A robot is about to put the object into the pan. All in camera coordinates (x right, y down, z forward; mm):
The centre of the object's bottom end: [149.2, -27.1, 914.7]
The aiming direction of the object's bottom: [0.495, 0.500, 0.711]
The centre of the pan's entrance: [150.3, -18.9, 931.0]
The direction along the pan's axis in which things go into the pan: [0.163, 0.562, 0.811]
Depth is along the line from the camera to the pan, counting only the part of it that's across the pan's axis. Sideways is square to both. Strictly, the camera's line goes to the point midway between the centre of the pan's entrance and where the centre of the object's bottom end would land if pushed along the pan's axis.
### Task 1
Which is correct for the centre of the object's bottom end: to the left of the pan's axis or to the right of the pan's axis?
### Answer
right
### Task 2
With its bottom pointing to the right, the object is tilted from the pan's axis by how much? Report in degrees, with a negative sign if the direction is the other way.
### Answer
20.2
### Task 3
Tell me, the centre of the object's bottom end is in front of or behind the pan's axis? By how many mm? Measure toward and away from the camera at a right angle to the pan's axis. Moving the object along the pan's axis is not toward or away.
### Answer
2.4 mm in front
